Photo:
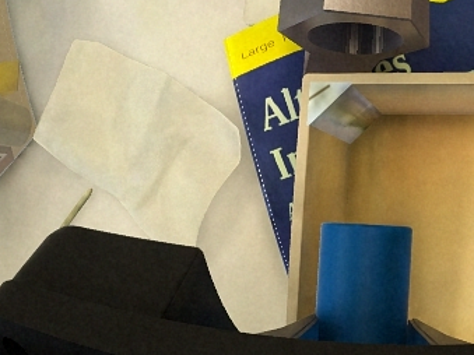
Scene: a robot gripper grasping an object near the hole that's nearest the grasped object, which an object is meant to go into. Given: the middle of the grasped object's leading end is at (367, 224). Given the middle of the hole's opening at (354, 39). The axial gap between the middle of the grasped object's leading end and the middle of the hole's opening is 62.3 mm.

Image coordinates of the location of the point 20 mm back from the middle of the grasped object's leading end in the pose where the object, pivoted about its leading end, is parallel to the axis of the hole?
(364, 285)
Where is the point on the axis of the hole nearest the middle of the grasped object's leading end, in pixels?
(345, 223)
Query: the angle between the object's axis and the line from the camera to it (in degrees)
89
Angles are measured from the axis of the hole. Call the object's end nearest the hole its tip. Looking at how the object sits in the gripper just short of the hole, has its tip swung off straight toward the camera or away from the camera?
Its tip has swung 4° away from the camera.
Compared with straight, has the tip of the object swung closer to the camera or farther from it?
farther
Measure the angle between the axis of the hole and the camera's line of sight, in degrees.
71
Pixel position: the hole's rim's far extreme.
(355, 53)
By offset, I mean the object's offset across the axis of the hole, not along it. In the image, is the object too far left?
No
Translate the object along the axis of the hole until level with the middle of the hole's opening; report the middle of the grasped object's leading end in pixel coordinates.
(375, 40)
